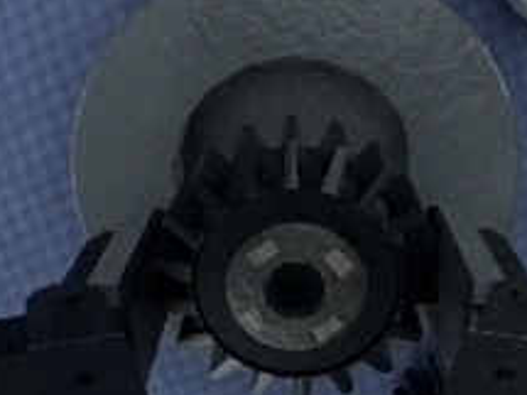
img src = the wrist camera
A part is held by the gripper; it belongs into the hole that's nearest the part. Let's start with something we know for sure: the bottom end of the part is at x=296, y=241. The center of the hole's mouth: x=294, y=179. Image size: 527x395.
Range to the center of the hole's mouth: 17.2 cm
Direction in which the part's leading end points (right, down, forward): [-0.03, -0.25, 0.97]
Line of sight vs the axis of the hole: 17 deg
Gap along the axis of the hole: 18.1 mm
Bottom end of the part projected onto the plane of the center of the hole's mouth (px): x=297, y=211
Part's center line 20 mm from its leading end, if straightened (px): x=296, y=283
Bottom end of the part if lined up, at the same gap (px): x=293, y=206
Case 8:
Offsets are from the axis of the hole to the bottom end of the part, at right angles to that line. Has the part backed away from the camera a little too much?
Yes
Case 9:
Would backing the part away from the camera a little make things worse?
Yes
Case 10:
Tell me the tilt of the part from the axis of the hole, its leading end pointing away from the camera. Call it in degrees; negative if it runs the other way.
-1
